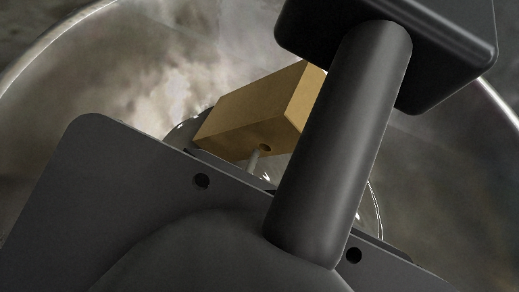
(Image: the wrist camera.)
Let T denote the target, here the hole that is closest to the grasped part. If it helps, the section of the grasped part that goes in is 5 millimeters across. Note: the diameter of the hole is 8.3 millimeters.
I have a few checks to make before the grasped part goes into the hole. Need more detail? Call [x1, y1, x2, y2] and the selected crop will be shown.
[210, 100, 310, 200]
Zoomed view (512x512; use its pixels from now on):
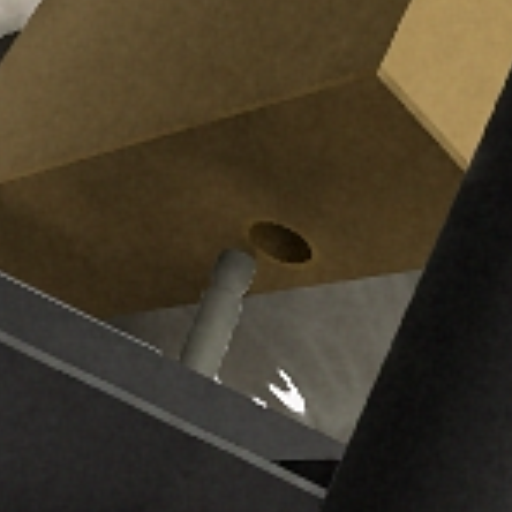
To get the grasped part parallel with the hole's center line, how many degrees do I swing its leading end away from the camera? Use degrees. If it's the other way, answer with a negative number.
1
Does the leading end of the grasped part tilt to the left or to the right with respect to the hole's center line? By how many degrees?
Left, 5 degrees
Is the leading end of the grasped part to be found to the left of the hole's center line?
Yes
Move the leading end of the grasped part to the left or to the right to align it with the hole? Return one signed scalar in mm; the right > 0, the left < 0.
4
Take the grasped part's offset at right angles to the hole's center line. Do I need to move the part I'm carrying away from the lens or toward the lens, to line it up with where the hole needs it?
I need to move it toward the lens.
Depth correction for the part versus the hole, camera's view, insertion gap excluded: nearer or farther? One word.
nearer
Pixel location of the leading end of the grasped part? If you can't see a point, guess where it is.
(238, 259)
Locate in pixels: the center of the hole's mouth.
(280, 243)
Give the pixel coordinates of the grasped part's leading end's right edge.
(256, 266)
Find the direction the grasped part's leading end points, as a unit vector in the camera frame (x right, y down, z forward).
[0.31, -0.83, 0.47]
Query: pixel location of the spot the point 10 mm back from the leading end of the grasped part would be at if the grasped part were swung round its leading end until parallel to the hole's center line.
(205, 324)
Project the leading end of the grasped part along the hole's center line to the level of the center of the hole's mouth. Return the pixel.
(244, 246)
